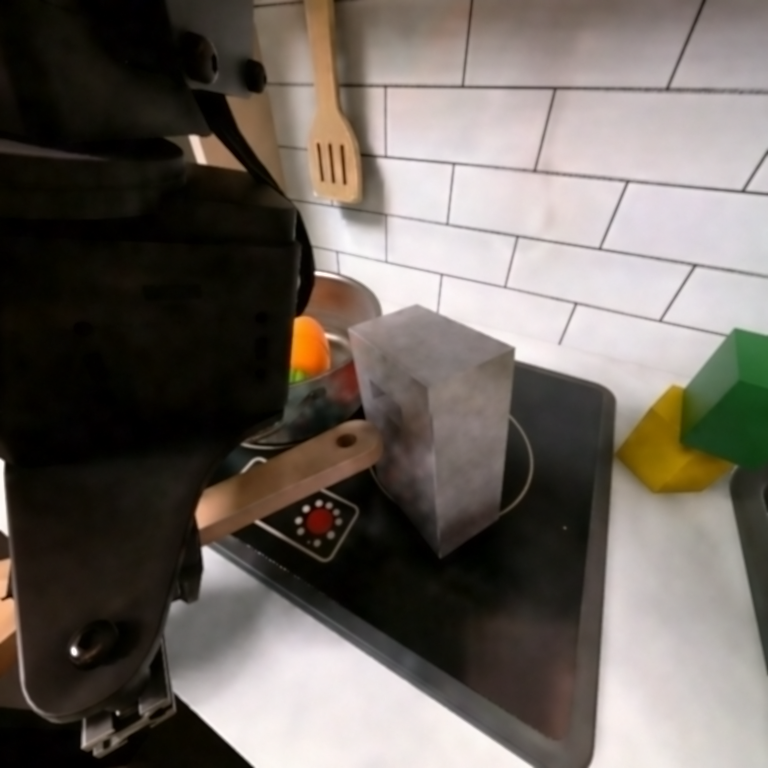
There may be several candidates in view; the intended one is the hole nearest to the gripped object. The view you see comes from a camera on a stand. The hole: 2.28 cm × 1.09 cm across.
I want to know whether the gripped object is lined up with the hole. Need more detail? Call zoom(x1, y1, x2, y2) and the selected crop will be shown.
zoom(150, 340, 470, 660)
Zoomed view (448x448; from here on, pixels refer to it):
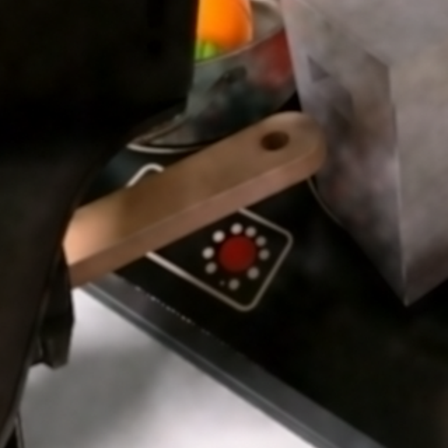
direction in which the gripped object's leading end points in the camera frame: [0.86, -0.36, 0.37]
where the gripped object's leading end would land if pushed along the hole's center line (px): [334, 123]
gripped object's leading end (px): [319, 130]

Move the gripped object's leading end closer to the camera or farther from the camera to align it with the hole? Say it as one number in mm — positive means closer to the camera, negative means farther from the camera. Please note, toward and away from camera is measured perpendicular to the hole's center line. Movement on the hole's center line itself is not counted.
+8

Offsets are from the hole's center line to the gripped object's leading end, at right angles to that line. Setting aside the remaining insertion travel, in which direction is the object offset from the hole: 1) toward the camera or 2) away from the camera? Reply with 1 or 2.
2
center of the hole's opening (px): [330, 89]
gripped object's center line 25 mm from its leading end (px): [233, 172]
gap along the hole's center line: 5 mm

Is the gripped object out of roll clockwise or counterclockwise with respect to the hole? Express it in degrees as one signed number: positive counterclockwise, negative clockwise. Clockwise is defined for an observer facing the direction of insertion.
+1

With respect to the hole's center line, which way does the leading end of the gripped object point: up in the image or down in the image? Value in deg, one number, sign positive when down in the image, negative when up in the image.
0
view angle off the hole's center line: 70 degrees
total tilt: 1 degree
